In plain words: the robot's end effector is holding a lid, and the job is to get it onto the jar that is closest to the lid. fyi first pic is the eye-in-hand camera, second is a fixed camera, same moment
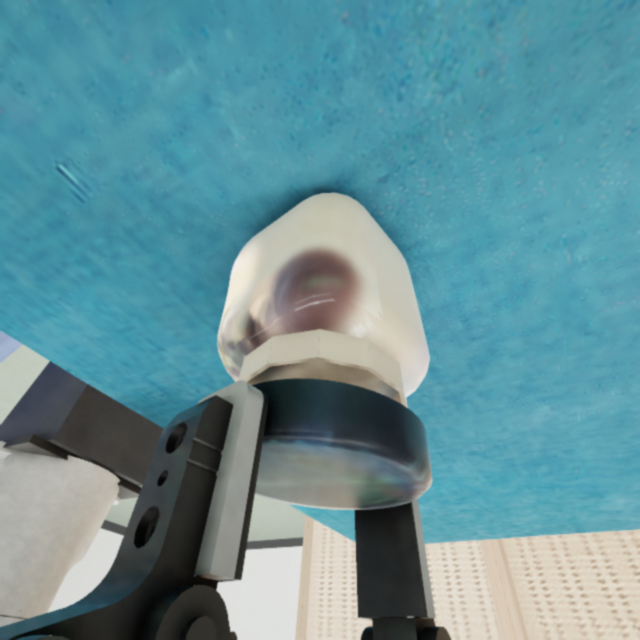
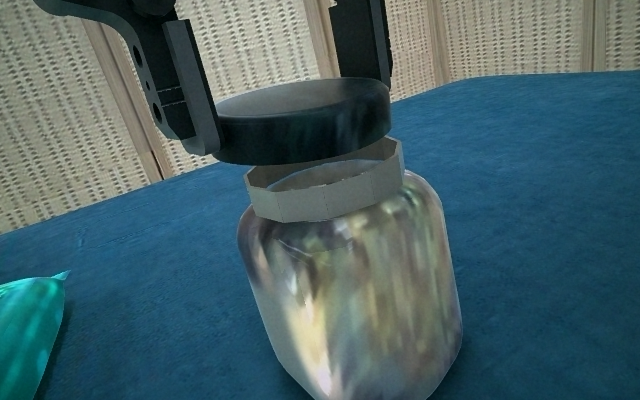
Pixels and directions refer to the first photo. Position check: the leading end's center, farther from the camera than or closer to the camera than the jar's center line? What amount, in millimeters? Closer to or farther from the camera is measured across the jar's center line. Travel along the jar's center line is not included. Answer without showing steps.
closer, 5.2 mm

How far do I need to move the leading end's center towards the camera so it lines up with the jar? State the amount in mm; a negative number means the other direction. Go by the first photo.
-5.2

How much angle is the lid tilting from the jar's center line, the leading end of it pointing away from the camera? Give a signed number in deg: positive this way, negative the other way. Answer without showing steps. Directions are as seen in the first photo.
-4

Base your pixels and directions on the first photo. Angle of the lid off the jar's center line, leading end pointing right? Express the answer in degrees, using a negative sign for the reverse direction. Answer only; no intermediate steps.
3

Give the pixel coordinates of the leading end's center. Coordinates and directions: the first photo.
(317, 434)

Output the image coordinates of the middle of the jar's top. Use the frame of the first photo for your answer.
(320, 412)

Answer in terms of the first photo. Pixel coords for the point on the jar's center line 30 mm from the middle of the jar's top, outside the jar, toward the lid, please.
(314, 504)

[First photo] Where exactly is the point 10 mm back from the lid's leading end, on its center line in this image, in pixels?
(313, 466)

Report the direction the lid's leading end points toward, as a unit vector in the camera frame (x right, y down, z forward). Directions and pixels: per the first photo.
[0.11, -0.75, 0.65]

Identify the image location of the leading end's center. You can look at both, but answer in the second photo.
(300, 133)

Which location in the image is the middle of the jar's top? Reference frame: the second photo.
(320, 158)

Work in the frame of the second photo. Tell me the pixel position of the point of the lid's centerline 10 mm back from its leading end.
(295, 107)

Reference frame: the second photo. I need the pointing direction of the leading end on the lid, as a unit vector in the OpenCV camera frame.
[0.15, 0.89, 0.42]

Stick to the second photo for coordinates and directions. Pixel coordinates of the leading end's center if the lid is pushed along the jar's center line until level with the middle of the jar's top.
(307, 161)

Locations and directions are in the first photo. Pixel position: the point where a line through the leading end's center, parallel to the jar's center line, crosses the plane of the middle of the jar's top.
(319, 404)

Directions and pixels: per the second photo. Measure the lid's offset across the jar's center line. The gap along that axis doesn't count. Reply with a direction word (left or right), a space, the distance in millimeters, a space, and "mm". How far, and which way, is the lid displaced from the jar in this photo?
left 5.3 mm

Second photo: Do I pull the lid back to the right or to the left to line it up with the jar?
right
